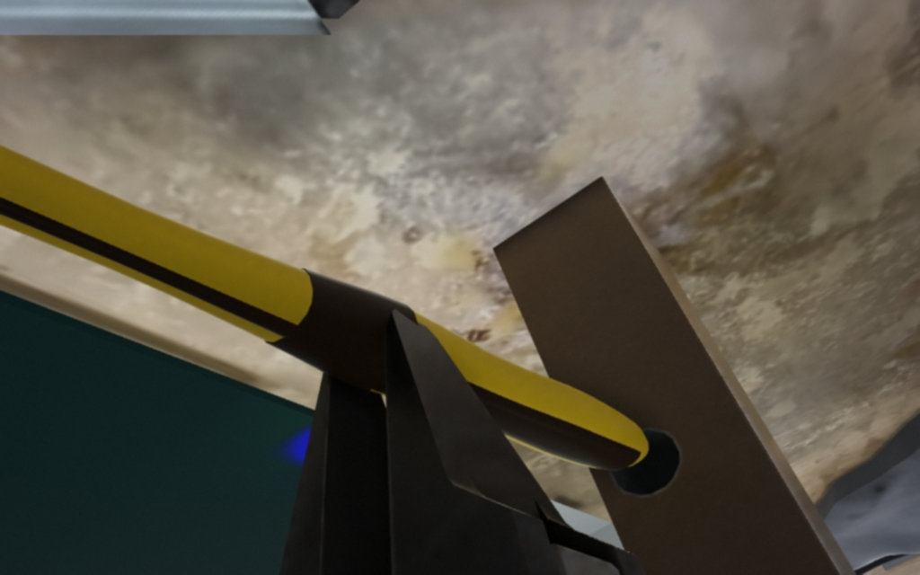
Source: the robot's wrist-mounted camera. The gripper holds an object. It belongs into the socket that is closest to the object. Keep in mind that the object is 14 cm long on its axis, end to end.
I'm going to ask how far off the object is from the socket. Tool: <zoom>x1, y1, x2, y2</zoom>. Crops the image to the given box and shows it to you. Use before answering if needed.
<zoom>500, 335, 740, 575</zoom>
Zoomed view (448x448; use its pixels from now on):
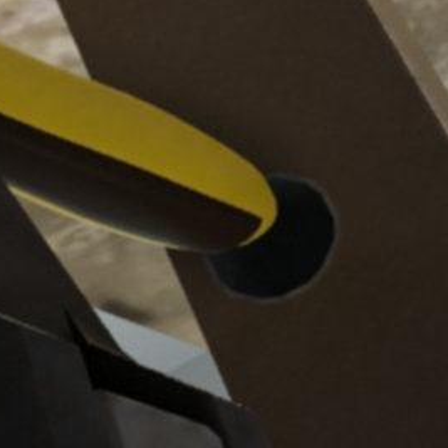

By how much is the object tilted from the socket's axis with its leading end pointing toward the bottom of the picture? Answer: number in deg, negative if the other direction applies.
-1

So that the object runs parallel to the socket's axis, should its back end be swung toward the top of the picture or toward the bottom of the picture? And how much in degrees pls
up, 1 deg

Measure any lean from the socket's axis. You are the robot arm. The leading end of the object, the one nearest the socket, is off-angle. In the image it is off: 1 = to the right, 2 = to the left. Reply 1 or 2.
1

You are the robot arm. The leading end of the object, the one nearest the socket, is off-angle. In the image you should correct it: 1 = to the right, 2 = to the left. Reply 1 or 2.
2

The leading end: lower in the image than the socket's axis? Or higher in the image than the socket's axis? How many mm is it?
higher, 0.2 mm
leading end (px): (253, 221)
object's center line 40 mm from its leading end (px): (7, 117)
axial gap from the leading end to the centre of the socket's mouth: 5.4 mm
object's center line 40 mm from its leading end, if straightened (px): (65, 90)
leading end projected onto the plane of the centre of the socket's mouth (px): (272, 234)
